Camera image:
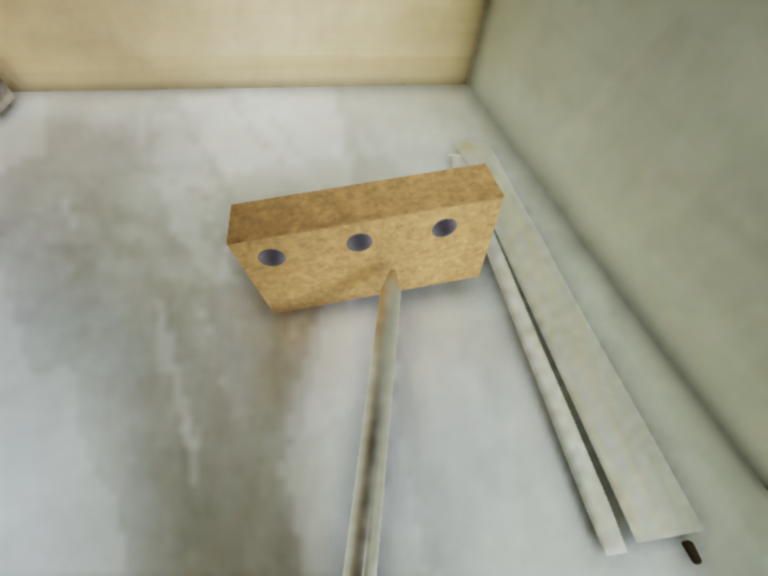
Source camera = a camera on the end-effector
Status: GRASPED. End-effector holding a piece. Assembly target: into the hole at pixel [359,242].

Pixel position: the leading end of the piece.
(392, 270)

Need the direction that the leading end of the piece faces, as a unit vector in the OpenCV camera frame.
[0.10, -0.81, 0.58]

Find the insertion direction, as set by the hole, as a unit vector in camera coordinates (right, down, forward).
[-0.18, -0.81, 0.56]

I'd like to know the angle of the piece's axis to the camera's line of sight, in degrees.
52

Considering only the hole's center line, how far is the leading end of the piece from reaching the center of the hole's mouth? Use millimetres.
6.8 mm

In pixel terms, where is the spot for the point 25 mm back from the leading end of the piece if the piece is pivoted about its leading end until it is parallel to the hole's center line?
(410, 340)

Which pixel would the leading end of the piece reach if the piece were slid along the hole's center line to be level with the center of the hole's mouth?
(389, 255)

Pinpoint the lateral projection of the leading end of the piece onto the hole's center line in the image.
(362, 259)

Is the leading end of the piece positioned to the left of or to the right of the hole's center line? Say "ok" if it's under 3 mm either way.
right

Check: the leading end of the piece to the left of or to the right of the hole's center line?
right

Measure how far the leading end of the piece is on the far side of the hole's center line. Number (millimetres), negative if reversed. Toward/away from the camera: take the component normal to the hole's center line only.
9.0

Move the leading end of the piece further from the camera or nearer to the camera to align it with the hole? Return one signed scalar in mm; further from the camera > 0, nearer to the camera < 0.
-9.0

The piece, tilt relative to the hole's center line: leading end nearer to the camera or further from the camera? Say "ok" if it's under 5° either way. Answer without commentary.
ok

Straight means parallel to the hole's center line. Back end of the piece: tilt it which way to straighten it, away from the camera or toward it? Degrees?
Away from the camera, 3°

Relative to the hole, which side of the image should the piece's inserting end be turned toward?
Left

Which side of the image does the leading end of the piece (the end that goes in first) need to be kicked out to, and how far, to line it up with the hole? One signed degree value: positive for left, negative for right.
16°
